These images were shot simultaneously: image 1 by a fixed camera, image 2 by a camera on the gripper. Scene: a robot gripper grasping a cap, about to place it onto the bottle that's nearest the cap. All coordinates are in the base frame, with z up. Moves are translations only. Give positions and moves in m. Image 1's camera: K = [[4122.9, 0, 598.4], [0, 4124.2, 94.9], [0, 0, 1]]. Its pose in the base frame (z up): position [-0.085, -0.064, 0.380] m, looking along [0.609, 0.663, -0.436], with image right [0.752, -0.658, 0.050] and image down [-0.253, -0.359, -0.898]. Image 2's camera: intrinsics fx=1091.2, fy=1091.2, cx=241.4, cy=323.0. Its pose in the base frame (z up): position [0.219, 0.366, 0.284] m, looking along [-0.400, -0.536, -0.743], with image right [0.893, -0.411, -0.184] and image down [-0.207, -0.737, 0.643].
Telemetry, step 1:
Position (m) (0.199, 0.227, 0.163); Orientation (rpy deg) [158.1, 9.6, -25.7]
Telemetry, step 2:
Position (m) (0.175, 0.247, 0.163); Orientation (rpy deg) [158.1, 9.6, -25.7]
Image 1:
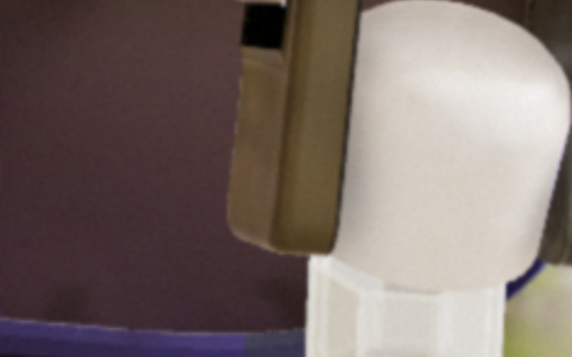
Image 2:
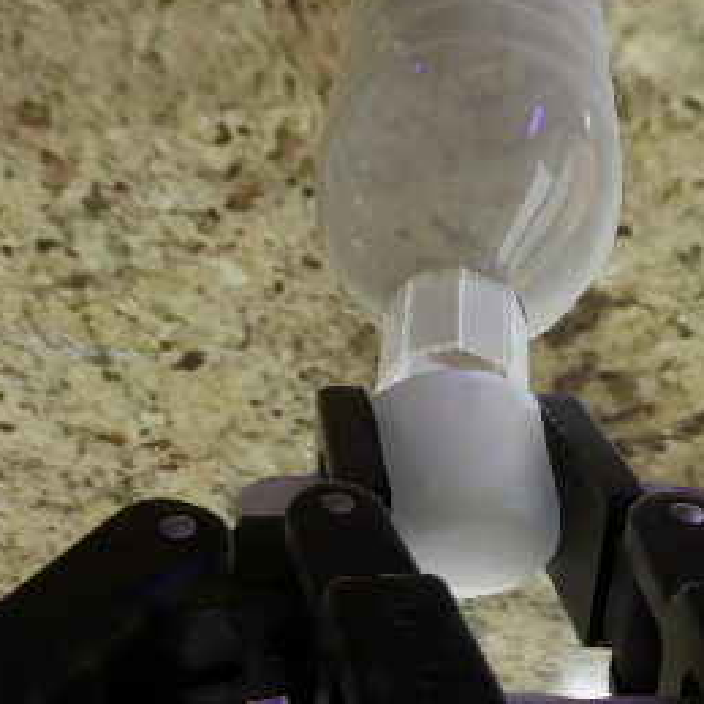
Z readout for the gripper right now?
0.163 m

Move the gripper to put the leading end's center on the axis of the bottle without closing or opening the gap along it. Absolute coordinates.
(0.176, 0.249, 0.163)
